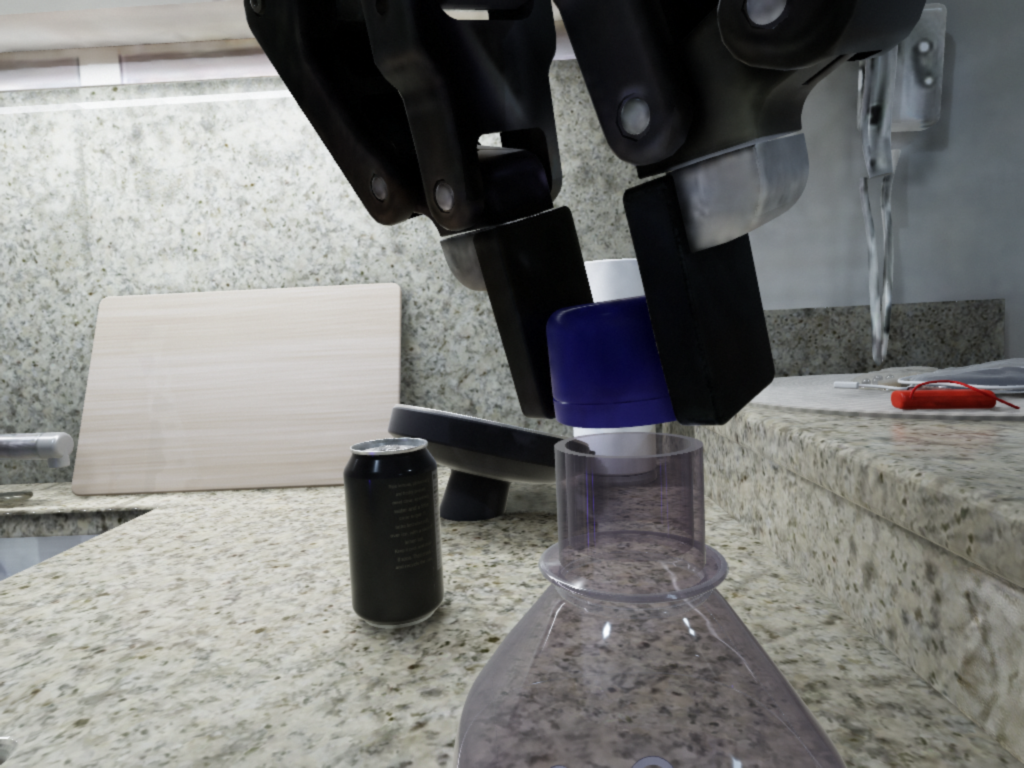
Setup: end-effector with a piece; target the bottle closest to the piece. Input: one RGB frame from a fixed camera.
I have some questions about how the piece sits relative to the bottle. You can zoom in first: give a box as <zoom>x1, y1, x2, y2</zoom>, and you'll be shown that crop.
<zoom>510, 250, 780, 520</zoom>
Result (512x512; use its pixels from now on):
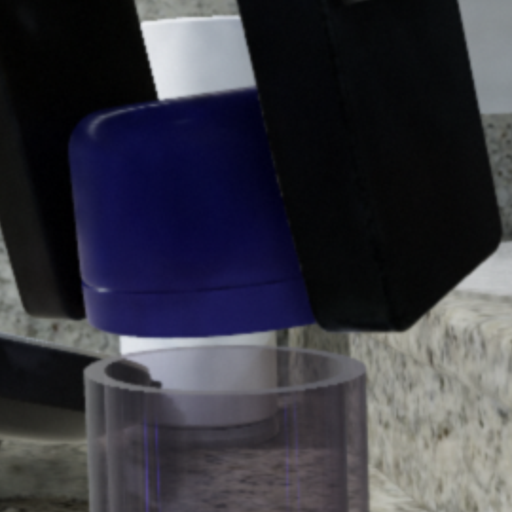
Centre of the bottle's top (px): [222, 367]
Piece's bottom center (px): [243, 301]
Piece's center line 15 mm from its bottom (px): [223, 145]
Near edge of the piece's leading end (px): [247, 335]
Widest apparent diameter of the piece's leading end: 323 px
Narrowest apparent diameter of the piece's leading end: 59 px
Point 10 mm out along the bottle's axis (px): [218, 258]
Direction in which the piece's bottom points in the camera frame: [0.15, 0.98, 0.12]
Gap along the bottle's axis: 5.3 mm
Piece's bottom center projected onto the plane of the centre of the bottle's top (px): [244, 356]
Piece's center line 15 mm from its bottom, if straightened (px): [238, 143]

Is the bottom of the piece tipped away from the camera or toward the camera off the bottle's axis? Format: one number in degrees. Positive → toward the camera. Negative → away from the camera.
-3.5

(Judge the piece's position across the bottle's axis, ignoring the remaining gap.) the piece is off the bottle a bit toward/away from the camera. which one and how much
away, 5.4 mm

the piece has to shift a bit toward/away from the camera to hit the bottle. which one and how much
toward, 5.4 mm
